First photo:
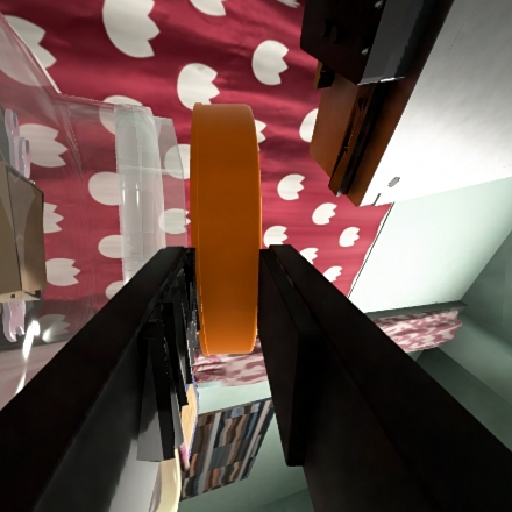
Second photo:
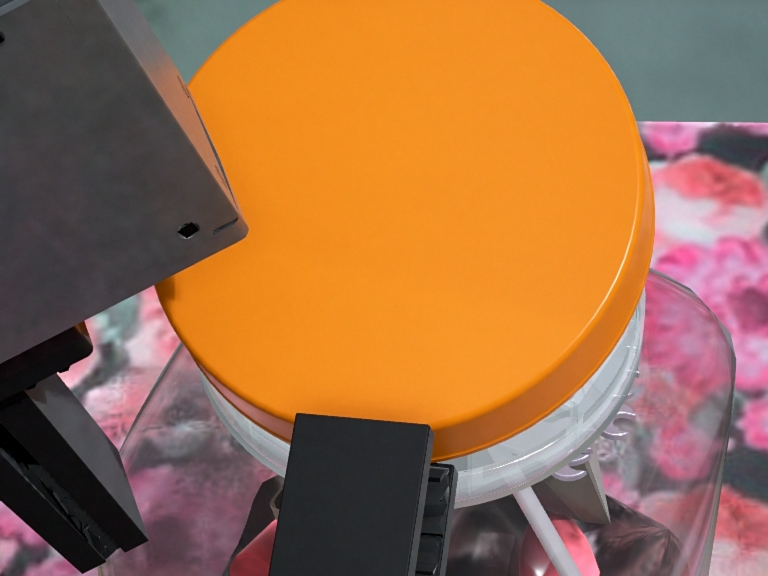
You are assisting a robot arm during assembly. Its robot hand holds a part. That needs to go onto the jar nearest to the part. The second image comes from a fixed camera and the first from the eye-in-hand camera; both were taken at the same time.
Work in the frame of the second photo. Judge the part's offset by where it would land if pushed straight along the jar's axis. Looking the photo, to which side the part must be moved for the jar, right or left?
Right
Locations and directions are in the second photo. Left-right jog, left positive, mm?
-2.0 mm
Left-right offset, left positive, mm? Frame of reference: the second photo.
2.0 mm
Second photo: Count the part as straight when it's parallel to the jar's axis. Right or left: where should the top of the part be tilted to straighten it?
right
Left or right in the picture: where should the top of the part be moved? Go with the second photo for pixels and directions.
Right
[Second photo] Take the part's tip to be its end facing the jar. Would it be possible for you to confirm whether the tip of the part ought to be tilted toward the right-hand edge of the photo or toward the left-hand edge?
It ought to be tilted toward the left-hand edge.
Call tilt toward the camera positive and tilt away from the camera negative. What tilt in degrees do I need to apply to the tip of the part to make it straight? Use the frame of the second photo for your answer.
+17.9°
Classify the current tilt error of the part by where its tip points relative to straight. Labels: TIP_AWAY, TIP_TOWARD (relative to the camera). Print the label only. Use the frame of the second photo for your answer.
TIP_AWAY
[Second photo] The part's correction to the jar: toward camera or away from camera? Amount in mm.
Away from camera, 1.6 mm.
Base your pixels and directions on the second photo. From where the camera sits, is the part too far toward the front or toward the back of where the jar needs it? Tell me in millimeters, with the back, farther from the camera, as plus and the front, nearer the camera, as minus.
-1.6 mm
